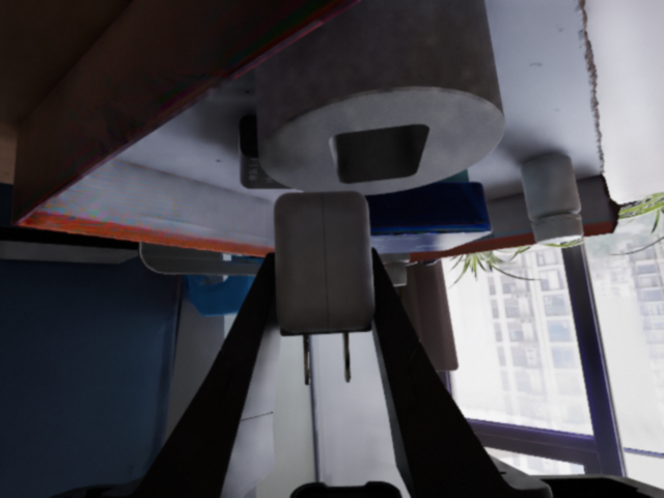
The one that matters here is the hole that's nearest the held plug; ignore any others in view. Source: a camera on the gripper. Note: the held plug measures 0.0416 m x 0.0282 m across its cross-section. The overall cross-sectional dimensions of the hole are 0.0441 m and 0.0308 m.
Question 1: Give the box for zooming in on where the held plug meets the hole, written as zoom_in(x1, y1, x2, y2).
zoom_in(40, 70, 420, 450)
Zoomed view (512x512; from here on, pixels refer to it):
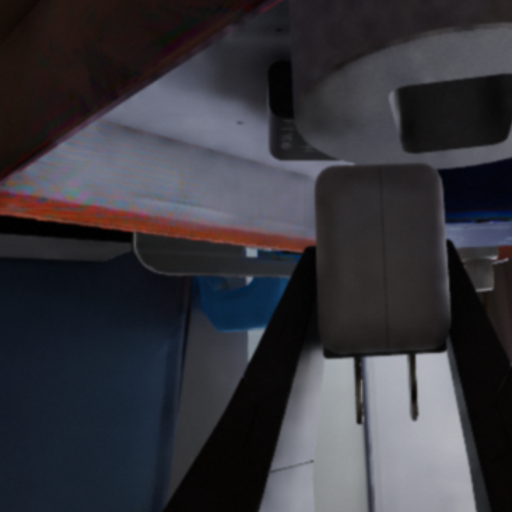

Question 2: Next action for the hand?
Tilt the held plug's rear end 3° nearer to the camera, pivoting on its leading end. Twist it 10° anticlockwise, as seen from its rear end. Move the held plug 22 mm to the right and 2 mm further from the camera. Then slide it straight in.

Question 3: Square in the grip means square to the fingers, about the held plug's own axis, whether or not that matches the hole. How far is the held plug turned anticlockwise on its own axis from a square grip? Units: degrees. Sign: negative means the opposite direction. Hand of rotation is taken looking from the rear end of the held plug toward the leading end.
-7

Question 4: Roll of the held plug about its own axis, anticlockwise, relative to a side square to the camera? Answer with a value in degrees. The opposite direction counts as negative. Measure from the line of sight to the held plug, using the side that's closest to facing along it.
-2

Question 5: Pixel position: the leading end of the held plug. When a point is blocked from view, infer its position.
(375, 179)

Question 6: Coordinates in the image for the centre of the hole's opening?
(455, 120)

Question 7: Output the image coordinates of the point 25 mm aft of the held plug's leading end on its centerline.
(380, 278)

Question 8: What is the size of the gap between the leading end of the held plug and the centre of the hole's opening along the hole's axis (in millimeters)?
15

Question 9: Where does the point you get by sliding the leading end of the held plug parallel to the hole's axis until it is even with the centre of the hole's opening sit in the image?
(371, 124)
